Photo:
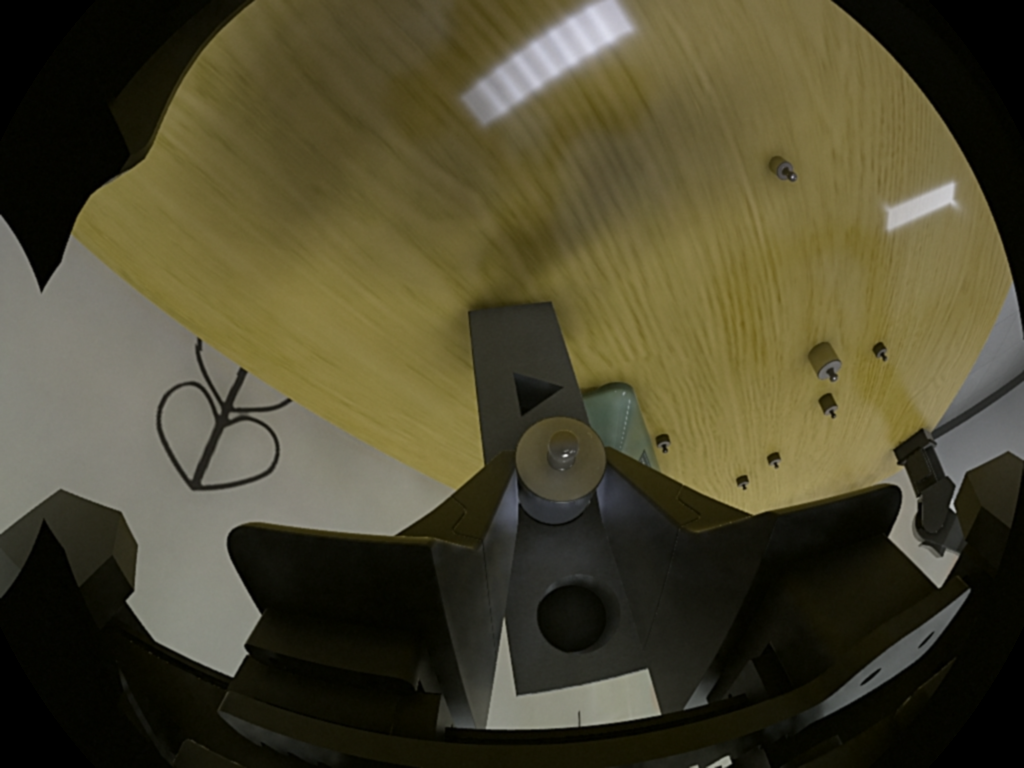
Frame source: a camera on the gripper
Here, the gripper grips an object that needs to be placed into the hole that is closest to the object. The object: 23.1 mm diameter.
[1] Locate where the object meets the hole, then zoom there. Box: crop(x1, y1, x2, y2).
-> crop(430, 380, 660, 610)
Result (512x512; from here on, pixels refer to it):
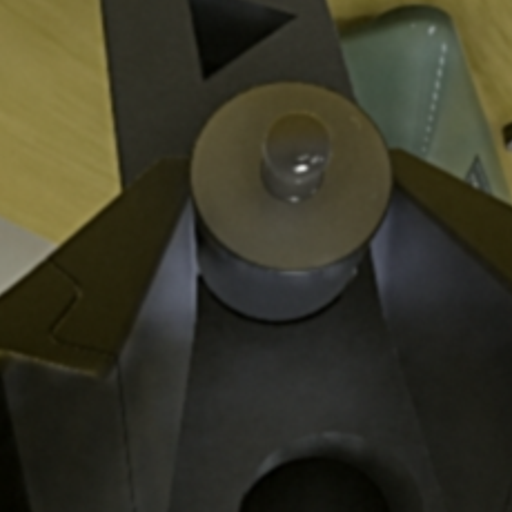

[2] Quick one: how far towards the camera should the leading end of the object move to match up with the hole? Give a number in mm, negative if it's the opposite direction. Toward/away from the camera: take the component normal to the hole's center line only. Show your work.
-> Leading end at (276, 239), hole at (276, 245)
Gap along the axis ≈ 7.6 mm
Pushed straight in, it lands at (273, 259)
Its miss has a component of 14.0 px nearer to the camera
Scale that way ≈ 6.22 px/mm
Offset = 14.0 / 6.22 = 2.3 mm
Answer: -2.3

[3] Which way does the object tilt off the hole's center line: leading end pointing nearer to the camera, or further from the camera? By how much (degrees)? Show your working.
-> Leading end at (276, 239)
30 mm back along its center line: (294, 162)
If it were straight, that would be at (292, 133)
The difference has a component of 27.0 px nearer to the camera
At about 8.04 px/mm, that's 27.0 / 8.04 = 3.4 mm
Its back end leans asin(3.4 / 30) = 7° that way, so its leading end points further from the camera
Answer: further, 7°

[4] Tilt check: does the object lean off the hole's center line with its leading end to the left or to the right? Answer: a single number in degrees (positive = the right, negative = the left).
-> -1
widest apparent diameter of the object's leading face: 165 px
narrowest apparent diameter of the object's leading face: 156 px
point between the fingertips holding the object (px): (264, 192)
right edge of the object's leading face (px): (358, 251)
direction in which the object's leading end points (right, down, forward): [0.04, 0.52, 0.85]
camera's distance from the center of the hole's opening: 13.0 cm
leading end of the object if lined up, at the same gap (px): (279, 225)
